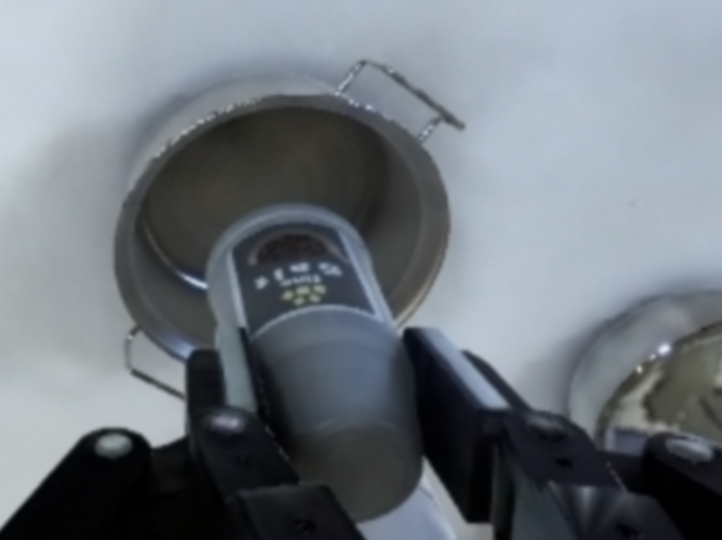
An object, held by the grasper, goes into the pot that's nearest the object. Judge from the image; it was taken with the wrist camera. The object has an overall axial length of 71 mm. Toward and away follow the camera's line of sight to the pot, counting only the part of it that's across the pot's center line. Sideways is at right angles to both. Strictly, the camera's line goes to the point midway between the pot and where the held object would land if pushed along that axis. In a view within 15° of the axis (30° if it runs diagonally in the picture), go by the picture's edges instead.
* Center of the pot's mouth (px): (281, 252)
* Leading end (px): (286, 274)
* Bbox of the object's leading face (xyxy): [205, 201, 368, 341]
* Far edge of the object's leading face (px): (312, 336)
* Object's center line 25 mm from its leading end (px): (304, 328)
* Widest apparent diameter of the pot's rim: 331 px
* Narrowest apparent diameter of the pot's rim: 271 px
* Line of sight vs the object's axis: 33 degrees
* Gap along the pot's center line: 17 mm
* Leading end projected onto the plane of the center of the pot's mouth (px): (272, 241)
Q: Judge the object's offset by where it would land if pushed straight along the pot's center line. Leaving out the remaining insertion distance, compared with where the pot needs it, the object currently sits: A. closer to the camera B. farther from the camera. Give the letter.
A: A
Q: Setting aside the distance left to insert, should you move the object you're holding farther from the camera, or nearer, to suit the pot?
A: Farther
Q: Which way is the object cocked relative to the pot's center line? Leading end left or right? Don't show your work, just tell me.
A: Right
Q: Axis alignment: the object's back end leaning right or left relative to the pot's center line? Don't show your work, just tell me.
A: Left
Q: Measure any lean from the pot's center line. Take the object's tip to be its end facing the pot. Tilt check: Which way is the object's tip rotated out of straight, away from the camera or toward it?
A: The tip is rotated 5° away from the camera.
